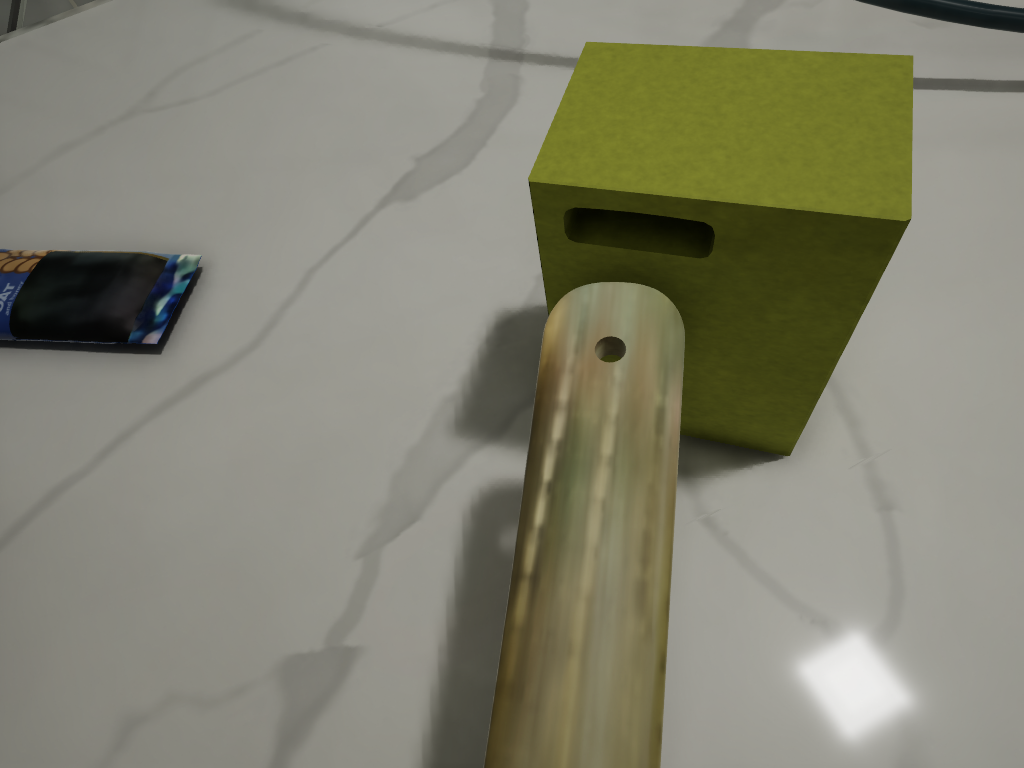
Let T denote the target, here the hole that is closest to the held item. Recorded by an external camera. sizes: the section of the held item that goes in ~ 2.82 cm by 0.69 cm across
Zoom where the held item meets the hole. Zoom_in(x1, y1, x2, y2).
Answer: zoom_in(270, 60, 890, 680)
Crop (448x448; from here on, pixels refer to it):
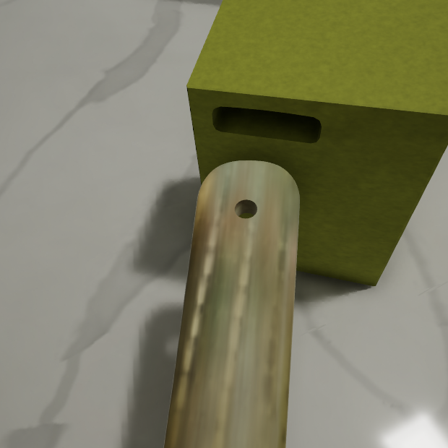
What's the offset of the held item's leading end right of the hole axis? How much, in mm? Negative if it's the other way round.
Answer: -0.6
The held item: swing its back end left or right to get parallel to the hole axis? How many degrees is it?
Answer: 8° left
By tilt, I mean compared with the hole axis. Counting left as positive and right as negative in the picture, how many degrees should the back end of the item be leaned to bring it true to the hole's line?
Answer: 8°
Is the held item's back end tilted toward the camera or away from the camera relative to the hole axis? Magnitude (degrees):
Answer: 0°
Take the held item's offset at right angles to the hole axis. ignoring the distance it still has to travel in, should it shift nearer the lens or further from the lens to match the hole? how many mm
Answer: nearer the lens, 4.6 mm
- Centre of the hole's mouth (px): x=264, y=124
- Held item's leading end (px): x=251, y=164
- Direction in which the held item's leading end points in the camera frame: [0.16, -0.86, 0.49]
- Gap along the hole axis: 12.3 mm
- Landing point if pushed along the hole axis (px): x=260, y=134
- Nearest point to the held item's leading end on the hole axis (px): x=255, y=155
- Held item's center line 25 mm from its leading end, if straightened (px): x=230, y=235
